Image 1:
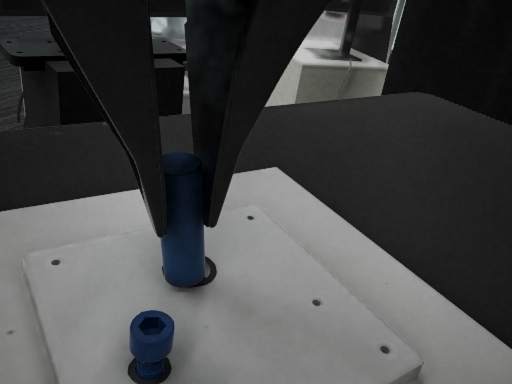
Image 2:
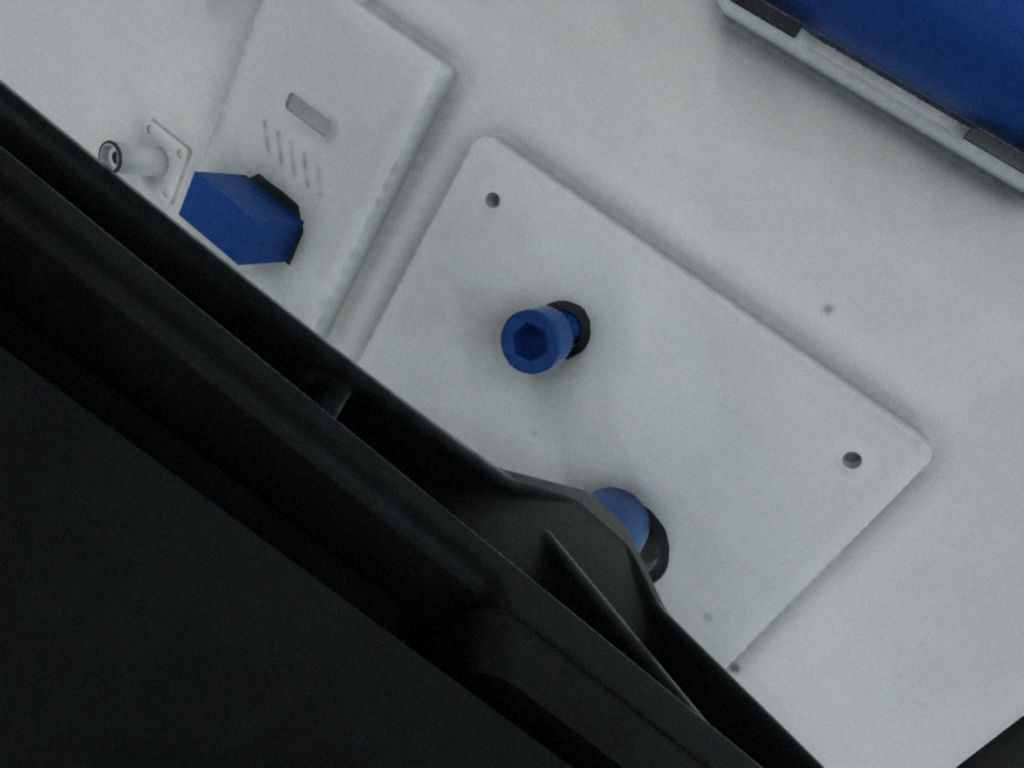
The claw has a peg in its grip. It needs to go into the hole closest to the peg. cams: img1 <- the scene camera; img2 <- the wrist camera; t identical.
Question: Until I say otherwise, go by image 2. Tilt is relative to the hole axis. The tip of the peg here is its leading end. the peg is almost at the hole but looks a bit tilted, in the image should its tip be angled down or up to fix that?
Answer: its tip should be angled up.
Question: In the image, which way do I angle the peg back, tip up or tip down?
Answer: Tip up
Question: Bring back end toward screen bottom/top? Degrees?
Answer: Toward screen bottom, 6°
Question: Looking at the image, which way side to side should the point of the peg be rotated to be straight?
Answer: Right
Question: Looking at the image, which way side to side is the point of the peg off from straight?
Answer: Left
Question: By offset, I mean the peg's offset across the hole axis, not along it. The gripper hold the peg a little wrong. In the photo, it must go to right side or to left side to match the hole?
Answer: Right side
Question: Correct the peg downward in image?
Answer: Yes
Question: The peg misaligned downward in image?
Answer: No
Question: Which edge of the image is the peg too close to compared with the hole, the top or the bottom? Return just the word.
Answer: top
